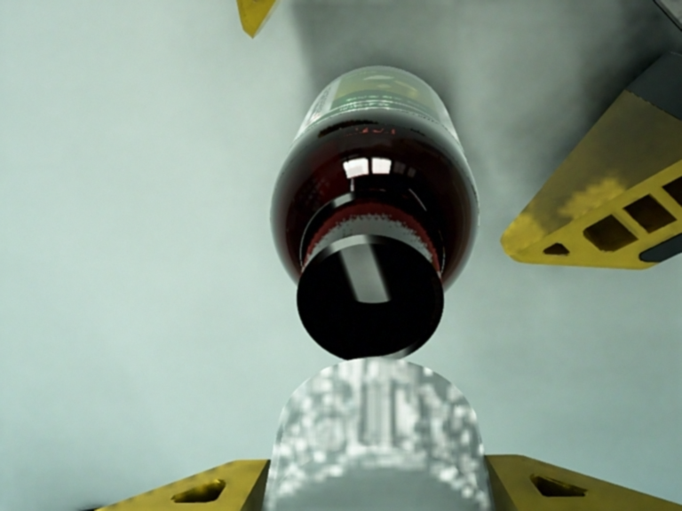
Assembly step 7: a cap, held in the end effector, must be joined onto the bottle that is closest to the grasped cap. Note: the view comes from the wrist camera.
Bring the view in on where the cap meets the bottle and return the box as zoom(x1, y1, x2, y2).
zoom(180, 111, 580, 511)
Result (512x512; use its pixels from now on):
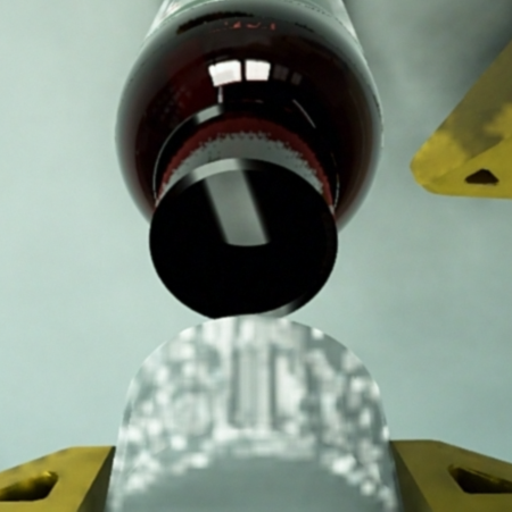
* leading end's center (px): [253, 423]
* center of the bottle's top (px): [242, 245]
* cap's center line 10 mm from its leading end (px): [253, 488]
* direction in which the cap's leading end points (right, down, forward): [0.05, -0.41, 0.91]
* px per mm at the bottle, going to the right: 7.4
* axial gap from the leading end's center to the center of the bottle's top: 23 mm
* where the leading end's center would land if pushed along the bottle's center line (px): [254, 310]
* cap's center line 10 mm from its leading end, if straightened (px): [252, 489]
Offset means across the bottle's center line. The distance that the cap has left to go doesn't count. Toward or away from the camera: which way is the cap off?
Away from the camera
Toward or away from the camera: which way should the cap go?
Toward the camera
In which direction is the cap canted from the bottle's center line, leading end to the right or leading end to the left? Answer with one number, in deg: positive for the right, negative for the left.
-1
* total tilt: 1°
